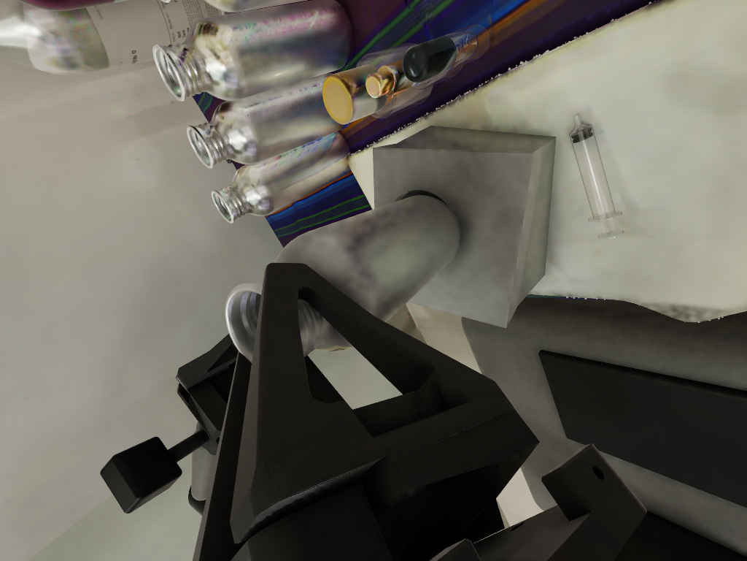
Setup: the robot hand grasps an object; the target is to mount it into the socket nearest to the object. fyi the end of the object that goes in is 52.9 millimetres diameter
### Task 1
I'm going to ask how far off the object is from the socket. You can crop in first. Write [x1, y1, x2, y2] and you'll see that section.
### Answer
[290, 110, 560, 380]
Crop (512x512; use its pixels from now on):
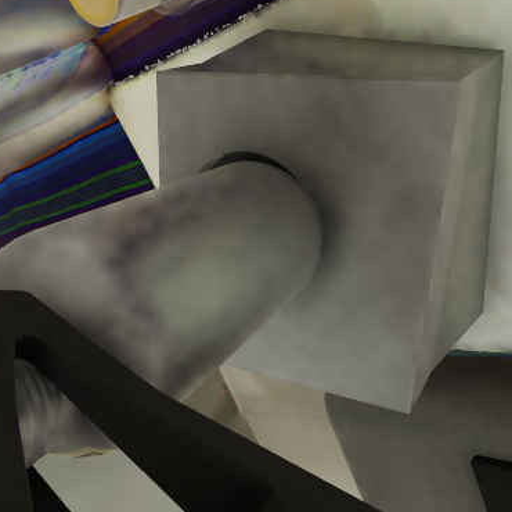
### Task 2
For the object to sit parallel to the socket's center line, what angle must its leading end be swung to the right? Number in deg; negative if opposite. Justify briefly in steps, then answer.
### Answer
Leading end at (252, 234)
50 mm back along its center line: (191, 273)
If it were straight, that would be at (182, 281)
The difference has a component of 8.2 px to the right
At about 2.95 px/mm, that's 8.2 / 2.95 = 2.8 mm
Its tail end leans asin(2.8 / 50) = 3° that way, so its leading end points to the left
Final answer: 3
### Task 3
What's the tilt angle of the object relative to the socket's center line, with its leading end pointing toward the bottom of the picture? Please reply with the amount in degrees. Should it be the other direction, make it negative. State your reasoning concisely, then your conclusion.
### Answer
Leading end at (252, 234)
50 mm back along its center line: (191, 273)
If it were straight, that would be at (182, 281)
The difference has a component of 9.8 px toward the top of the picture
At about 3.06 px/mm, that's 9.8 / 3.06 = 3.2 mm
Its tail end leans asin(3.2 / 50) = 4° that way, so its leading end points toward the bottom of the picture
Final answer: 4
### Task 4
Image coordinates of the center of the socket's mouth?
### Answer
(245, 224)
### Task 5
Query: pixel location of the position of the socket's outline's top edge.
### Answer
(249, 151)
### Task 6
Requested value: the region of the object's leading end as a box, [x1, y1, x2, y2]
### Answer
[187, 161, 323, 303]
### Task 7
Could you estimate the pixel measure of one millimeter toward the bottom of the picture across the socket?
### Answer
2.6
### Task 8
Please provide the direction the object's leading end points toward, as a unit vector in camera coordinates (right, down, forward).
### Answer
[0.48, -0.34, 0.81]
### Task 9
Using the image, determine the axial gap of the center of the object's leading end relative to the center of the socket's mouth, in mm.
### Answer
9.0 mm
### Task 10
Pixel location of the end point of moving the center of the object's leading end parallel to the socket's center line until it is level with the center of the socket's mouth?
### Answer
(262, 228)
